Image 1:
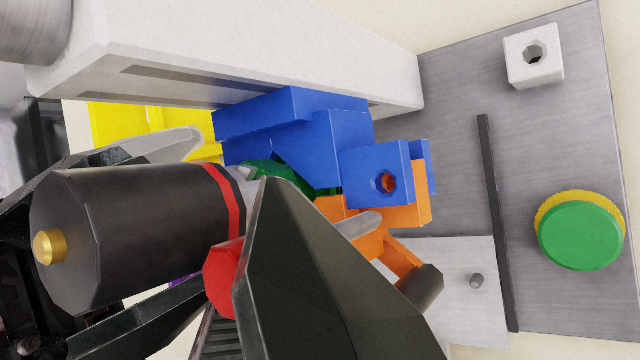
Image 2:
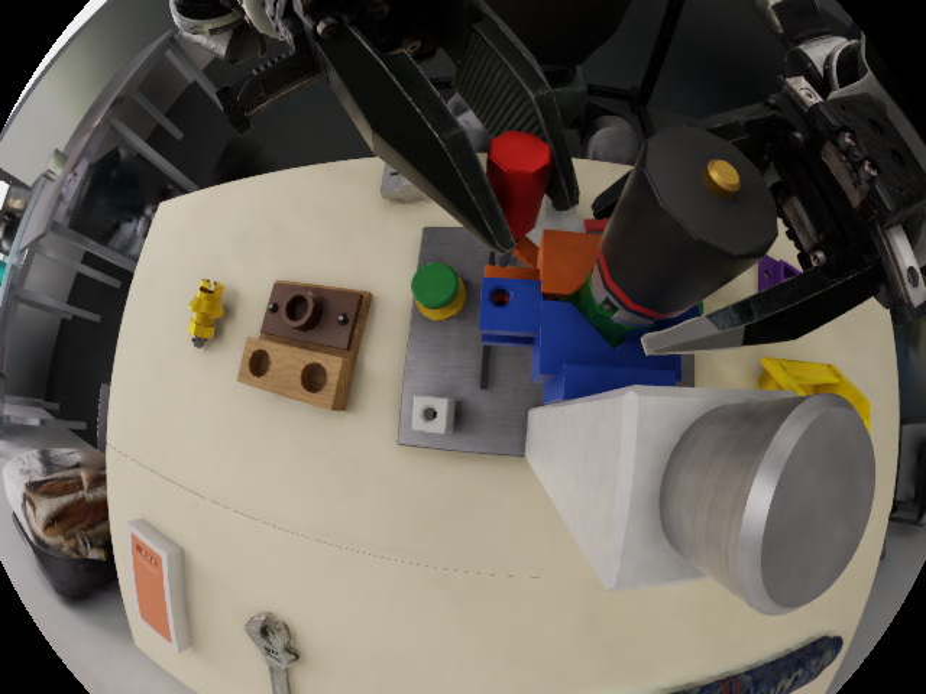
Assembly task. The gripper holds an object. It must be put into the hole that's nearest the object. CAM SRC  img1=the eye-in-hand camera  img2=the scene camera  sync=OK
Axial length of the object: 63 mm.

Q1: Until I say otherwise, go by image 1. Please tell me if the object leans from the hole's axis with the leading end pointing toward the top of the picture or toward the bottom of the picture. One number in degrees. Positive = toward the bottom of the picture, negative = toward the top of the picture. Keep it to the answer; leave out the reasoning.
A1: -1

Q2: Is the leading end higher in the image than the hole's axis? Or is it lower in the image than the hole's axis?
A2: lower

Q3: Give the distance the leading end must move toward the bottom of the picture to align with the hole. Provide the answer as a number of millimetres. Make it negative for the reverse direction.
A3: -10

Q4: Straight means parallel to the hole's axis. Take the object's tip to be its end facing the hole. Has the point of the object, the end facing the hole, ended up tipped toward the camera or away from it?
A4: Toward the camera

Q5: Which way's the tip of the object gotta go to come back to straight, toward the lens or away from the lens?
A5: Away
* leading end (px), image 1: (378,216)
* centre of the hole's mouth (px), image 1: (383,183)
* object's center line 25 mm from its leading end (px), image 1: (334,236)
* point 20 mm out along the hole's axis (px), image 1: (355,190)
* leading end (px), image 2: (502,265)
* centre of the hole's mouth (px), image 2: (500,296)
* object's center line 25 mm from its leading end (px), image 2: (507,231)
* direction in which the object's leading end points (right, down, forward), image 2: [0.03, 0.22, 0.98]
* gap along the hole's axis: 8 mm
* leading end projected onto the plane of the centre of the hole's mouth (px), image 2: (502,272)
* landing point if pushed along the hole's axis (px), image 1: (387,212)

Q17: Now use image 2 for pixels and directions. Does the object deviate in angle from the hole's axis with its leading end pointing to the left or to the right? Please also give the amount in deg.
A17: 4 degrees left

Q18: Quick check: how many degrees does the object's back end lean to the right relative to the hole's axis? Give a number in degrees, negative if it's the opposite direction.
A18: 4
